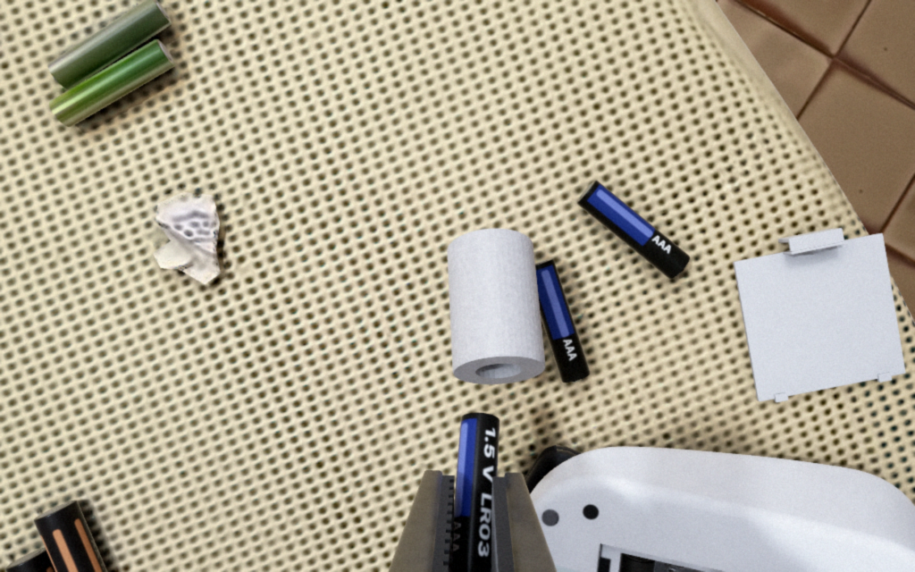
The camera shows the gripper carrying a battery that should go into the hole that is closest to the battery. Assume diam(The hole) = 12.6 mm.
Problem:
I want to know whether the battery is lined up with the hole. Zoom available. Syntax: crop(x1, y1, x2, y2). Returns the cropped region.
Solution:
crop(370, 272, 670, 572)
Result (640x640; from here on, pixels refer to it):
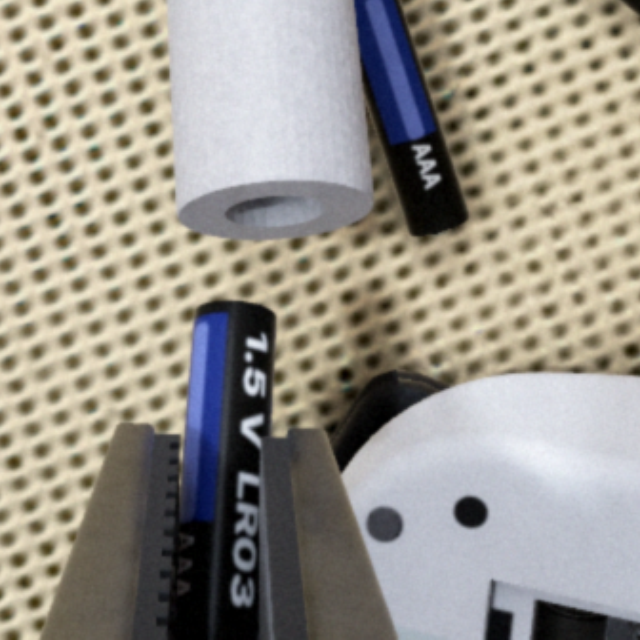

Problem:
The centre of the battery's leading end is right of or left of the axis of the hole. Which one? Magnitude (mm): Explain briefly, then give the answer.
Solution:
Leading end at [235, 310], hole at [275, 211]
Gap along the axis ≈ 10.4 mm
Pushed straight in, it lands at [230, 231]
Its miss has a component of 45.8 px left
Scale that way ≈ 7.85 px/mm
Offset = 45.8 / 7.85 = 5.8 mm
=> 5.8 mm left

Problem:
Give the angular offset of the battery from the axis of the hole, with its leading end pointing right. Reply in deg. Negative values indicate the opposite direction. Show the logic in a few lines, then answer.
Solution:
Leading end at [235, 310]
30 mm back along its center line: [219, 556]
If it were straight, that would be at [251, 560]
The difference has a component of 30.7 px left
At about 8.49 px/mm, that's 30.7 / 8.49 = 3.6 mm
Its back end leans asin(3.6 / 30) = 7° that way, so its leading end points right
=> 7

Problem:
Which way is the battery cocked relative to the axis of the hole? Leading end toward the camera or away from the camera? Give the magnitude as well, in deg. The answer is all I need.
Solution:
6° away

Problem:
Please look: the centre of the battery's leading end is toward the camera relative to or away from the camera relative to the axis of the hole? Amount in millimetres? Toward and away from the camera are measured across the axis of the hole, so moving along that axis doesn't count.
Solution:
7.3 mm away

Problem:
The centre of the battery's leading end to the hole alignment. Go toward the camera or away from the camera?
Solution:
toward
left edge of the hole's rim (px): [224, 215]
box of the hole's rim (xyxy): [225, 195, 326, 227]
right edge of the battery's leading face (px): [277, 313]
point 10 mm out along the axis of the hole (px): [281, 290]
